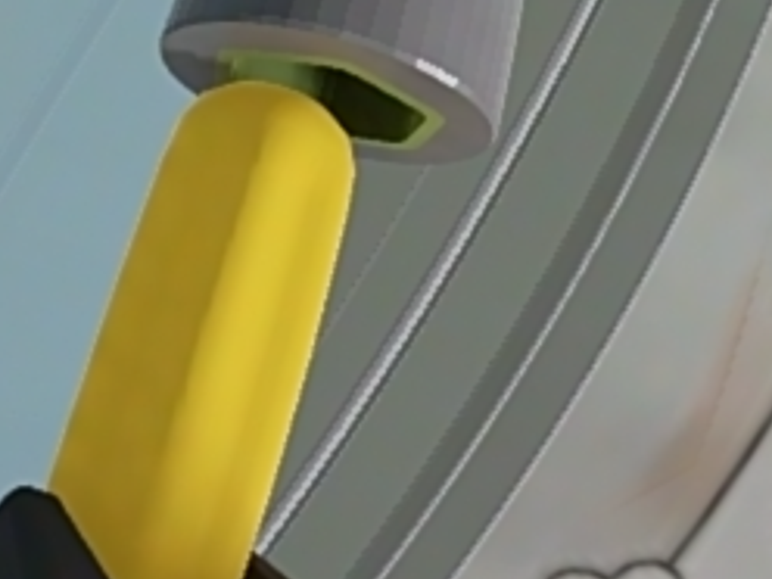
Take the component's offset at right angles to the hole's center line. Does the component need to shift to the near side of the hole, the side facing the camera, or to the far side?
near
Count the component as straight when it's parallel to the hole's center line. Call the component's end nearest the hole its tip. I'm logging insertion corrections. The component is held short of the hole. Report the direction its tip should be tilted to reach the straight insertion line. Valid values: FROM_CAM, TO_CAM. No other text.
TO_CAM
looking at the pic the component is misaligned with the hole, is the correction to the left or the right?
to the right
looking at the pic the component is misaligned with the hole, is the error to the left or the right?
to the left
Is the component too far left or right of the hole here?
left
